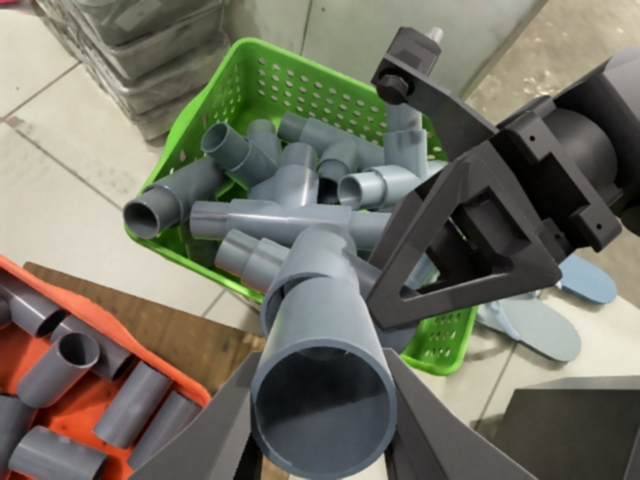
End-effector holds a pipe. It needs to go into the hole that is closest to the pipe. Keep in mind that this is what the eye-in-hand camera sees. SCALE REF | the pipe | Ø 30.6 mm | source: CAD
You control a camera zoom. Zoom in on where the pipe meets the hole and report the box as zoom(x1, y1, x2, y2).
zoom(140, 130, 490, 480)
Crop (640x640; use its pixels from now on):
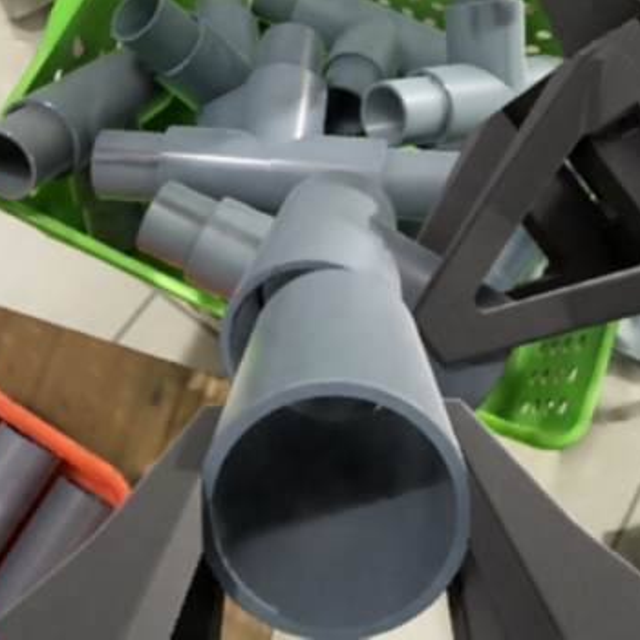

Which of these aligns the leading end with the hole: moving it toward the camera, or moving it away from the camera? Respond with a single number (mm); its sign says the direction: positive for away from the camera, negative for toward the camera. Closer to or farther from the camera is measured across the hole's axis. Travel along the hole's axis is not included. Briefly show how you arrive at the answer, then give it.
Leading end at (335, 351), hole at (310, 347)
Gap along the axis ≈ 14.3 mm
Pushed straight in, it lands at (339, 321)
Its miss has a component of 30.5 px toward the camera
Scale that way ≈ 4.62 px/mm
Offset = 30.5 / 4.62 = 6.6 mm
Answer: 6.6

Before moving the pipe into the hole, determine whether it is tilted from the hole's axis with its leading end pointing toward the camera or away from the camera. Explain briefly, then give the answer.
If it were straight, the pipe would be seen about 24° from end-on
It's seen about 18° from end-on
Its tail end leans 24 - 18 = 6° toward the camera, so its leading end points away from the camera
Answer: Away

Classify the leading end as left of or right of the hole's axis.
Right

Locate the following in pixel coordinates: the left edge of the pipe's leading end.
(252, 336)

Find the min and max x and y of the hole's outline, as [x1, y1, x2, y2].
[231, 270, 391, 420]

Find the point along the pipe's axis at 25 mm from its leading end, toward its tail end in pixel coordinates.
(334, 403)

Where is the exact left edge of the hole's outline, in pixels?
(231, 332)

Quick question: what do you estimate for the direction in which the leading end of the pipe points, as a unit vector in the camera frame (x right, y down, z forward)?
[0.01, -0.12, 0.99]

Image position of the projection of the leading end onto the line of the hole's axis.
(303, 378)

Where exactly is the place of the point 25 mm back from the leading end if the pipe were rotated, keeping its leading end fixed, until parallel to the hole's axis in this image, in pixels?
(325, 420)

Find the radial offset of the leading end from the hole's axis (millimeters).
8.1
